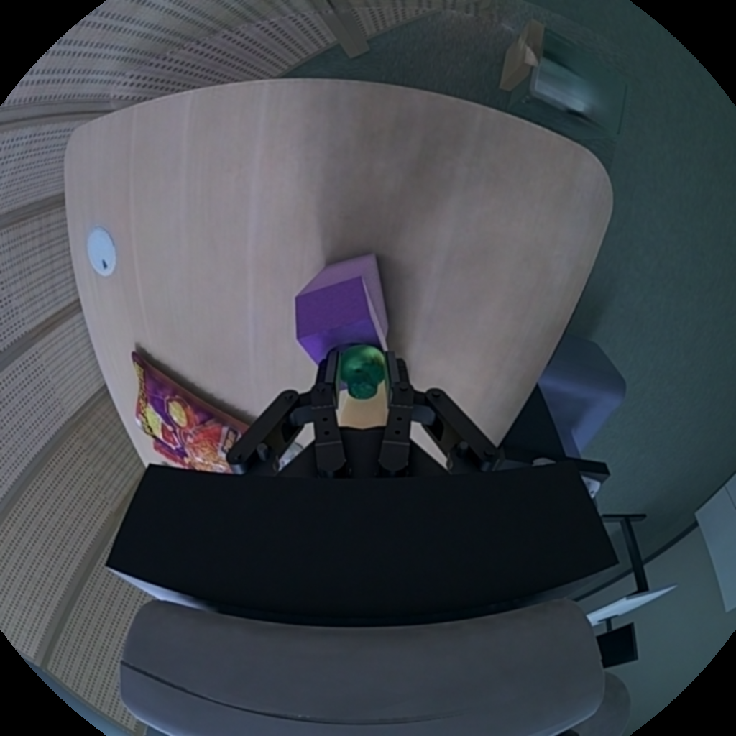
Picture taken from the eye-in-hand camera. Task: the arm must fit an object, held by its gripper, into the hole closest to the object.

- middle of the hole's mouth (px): x=348, y=356
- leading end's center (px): x=362, y=359
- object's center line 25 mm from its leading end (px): x=362, y=387
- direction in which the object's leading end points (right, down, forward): [-0.03, -0.76, 0.65]
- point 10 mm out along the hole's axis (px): x=350, y=368
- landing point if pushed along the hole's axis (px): x=361, y=354
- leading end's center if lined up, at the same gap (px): x=349, y=361
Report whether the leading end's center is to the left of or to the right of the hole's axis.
right
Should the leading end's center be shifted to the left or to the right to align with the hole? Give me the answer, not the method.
left
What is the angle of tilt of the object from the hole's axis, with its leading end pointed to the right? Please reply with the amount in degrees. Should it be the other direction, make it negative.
+7
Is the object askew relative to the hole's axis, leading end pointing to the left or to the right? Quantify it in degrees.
right, 7°
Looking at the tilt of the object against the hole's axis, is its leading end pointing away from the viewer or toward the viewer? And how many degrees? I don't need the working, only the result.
away, 11°
